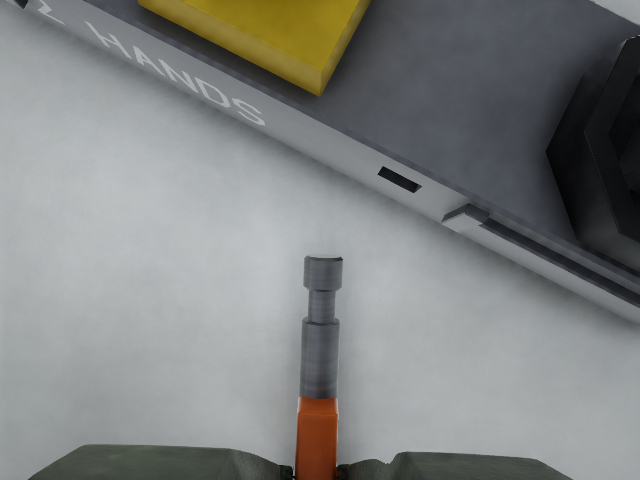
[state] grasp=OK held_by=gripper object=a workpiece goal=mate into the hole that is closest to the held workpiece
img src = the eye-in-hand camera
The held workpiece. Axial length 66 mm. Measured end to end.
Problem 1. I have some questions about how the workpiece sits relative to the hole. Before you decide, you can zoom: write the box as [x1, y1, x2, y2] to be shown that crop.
[160, 70, 540, 450]
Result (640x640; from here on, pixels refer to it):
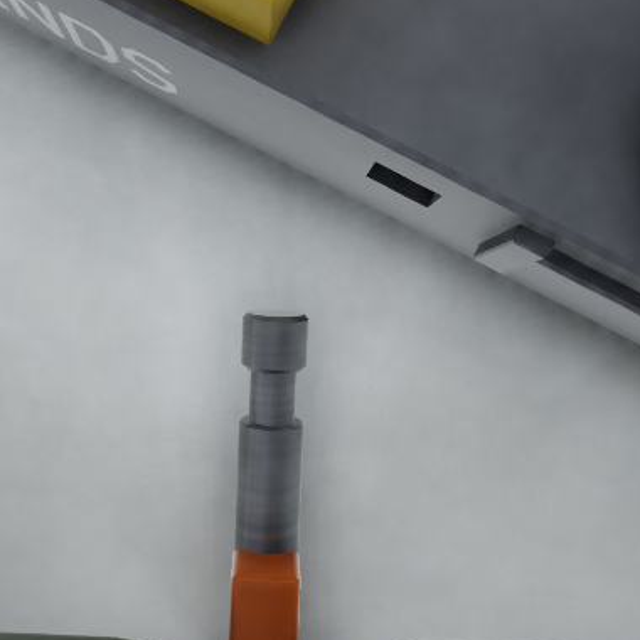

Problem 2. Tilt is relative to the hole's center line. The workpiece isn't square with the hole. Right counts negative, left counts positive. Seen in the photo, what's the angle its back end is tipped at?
-24°

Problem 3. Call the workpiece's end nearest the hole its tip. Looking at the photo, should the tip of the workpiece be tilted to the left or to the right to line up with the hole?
To the right.

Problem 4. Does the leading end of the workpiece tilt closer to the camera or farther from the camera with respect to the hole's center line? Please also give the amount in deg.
closer, 11 degrees

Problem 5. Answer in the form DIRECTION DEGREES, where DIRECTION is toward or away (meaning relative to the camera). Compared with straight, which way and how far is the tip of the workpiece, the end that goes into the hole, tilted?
toward 11

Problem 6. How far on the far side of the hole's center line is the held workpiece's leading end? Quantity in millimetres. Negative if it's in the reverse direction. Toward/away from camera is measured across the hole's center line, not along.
-8

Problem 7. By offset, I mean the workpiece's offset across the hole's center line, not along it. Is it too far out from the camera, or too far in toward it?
Too far in toward the camera, 8 mm.
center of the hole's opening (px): [402, 185]
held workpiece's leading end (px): [275, 312]
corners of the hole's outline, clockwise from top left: [375, 161], [442, 195], [427, 207], [366, 175]
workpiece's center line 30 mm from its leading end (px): [265, 553]
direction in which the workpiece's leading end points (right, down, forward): [0.04, -0.99, -0.09]
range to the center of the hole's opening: 12.3 cm
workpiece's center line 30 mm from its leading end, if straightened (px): [159, 538]
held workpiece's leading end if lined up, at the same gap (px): [323, 340]
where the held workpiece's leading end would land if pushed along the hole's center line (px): [361, 147]
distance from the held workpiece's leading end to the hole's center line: 11 mm
